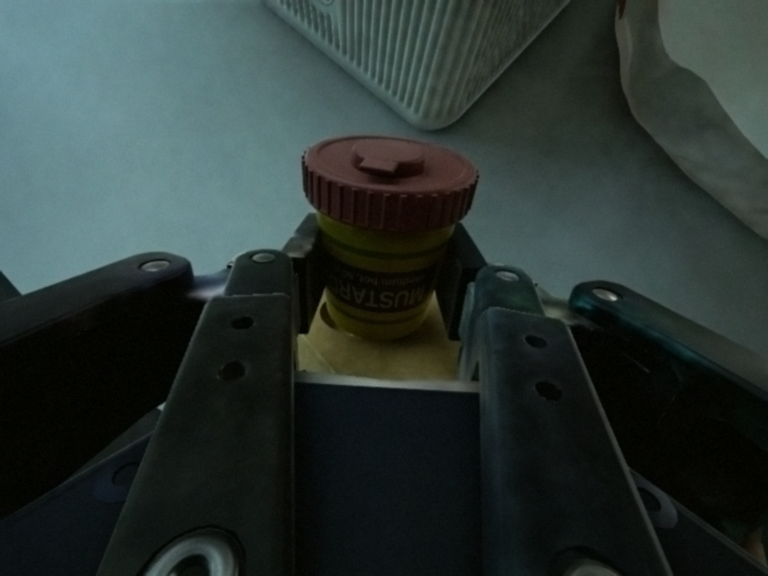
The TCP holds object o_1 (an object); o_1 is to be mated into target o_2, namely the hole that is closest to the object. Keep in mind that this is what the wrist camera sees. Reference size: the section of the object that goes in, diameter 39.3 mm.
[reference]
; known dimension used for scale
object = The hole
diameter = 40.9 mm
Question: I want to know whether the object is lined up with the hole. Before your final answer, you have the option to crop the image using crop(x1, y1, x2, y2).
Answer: crop(200, 110, 520, 430)
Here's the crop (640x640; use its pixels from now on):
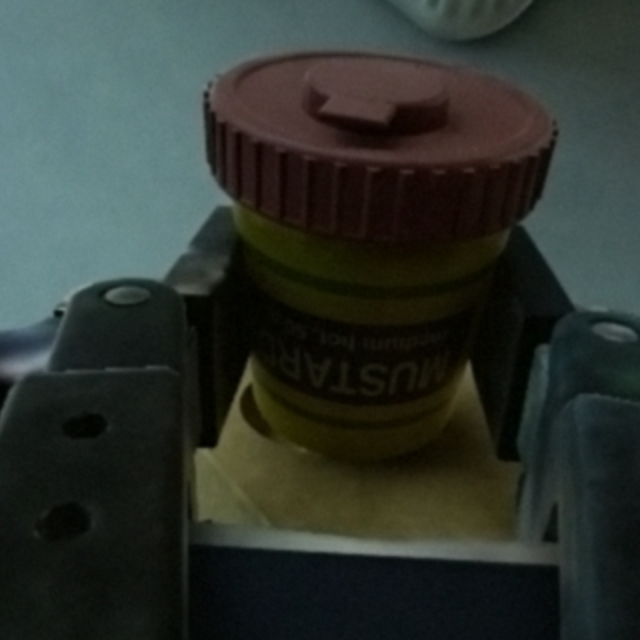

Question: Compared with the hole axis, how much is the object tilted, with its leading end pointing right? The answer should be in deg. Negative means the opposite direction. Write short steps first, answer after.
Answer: Leading end at (354, 389)
50 mm back along its center line: (380, 126)
If it were straight, that would be at (374, 108)
The difference has a component of 5.7 px right
At about 6.62 px/mm, that's 5.7 / 6.62 = 0.9 mm
Its rear end leans asin(0.9 / 50) = 1° that way, so its leading end points left
=> -1

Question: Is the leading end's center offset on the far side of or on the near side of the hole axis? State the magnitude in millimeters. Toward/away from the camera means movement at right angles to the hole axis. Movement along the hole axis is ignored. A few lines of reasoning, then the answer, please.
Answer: Leading end at (354, 389), hole at (342, 402)
Gap along the axis ≈ 6.3 mm
Pushed straight in, it lands at (352, 418)
Its miss has a component of 15.5 px to the near side
Scale that way ≈ 2.41 px/mm
Offset = 15.5 / 2.41 = 6.4 mm
=> 6.4 mm to the near side

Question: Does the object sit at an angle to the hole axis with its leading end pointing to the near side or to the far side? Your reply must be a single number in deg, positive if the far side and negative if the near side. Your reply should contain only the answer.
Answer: 15
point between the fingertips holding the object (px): (365, 273)
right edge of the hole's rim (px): (443, 409)
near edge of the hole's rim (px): (338, 457)
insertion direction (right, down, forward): [-0.07, 0.91, 0.40]
